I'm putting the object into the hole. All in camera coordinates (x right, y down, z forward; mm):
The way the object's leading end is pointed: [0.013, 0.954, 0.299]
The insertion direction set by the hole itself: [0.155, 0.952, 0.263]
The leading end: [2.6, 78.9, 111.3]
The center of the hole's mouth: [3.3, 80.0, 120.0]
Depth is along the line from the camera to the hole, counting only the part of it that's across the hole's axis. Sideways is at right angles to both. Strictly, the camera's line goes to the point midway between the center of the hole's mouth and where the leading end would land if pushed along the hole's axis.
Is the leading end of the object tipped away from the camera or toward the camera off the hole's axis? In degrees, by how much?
Away, 3°
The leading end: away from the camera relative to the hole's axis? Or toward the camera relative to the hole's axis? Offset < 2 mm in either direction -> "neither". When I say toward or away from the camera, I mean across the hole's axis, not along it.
Toward
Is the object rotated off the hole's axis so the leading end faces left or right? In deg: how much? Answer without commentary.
Left, 8°
